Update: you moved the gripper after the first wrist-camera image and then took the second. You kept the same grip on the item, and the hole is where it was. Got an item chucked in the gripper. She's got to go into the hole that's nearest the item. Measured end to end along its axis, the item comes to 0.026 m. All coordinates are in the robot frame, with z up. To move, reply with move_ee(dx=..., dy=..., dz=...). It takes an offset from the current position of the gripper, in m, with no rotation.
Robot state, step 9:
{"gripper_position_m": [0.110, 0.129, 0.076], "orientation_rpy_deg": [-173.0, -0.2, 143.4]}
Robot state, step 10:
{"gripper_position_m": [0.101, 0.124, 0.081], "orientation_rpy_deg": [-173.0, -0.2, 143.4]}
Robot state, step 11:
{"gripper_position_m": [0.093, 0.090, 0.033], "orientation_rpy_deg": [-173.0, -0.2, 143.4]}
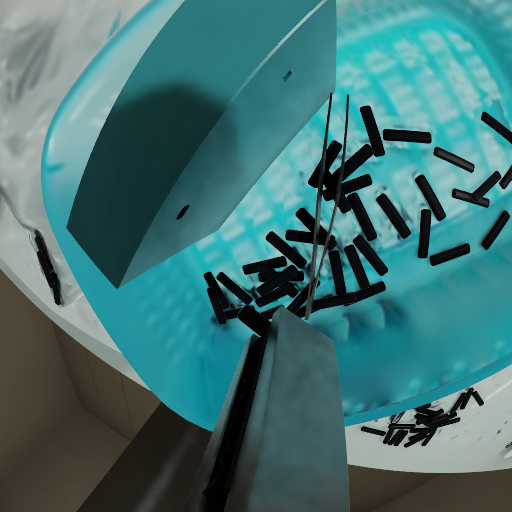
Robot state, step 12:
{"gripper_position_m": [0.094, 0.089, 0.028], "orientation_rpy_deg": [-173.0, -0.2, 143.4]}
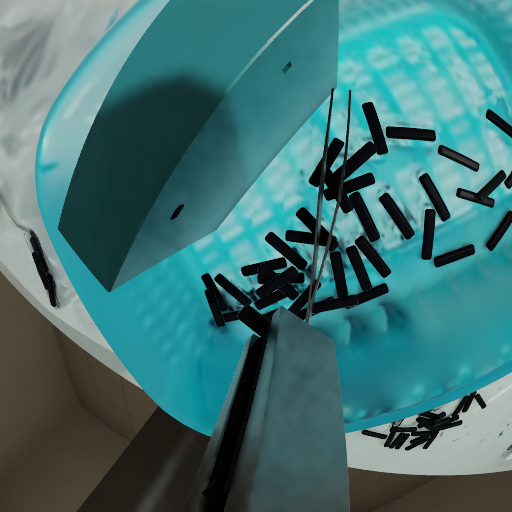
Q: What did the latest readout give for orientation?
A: [-173.0, -0.2, 143.4]
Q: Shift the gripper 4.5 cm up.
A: move_ee(dx=0.000, dy=0.000, dz=0.045)
